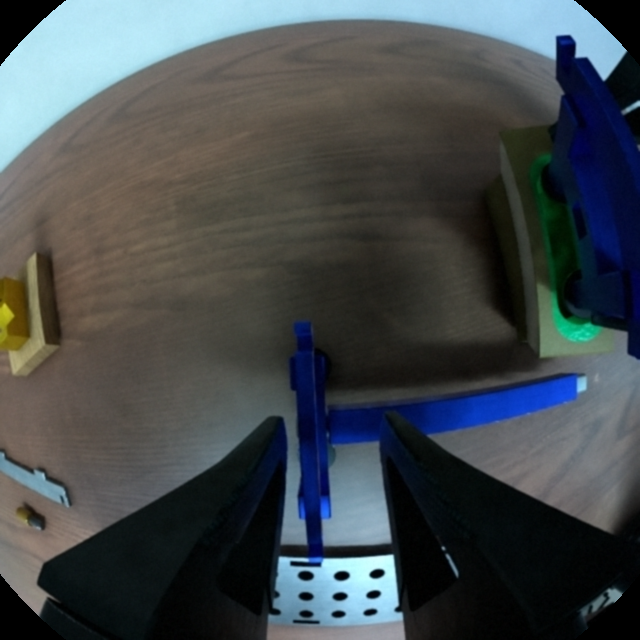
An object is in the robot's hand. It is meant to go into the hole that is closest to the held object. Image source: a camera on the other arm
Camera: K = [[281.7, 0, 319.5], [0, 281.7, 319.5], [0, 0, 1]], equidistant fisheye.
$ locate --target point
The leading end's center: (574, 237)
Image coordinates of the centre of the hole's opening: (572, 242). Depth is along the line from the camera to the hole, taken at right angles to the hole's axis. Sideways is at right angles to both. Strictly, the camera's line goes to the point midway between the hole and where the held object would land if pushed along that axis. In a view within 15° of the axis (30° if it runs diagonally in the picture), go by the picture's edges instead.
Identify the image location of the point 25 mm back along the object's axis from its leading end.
(587, 225)

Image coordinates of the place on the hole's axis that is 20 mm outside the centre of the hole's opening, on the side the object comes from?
(584, 234)

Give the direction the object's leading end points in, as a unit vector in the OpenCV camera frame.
[0.61, -0.08, 0.79]

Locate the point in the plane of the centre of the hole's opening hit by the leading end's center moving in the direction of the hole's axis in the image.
(572, 238)

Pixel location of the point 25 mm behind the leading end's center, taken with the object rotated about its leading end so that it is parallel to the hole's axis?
(589, 224)

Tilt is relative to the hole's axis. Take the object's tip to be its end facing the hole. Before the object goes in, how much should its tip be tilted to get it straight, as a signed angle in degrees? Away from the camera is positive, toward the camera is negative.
-2°

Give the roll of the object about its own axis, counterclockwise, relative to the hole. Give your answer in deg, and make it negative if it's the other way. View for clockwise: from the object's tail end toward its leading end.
1

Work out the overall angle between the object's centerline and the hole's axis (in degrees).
3°
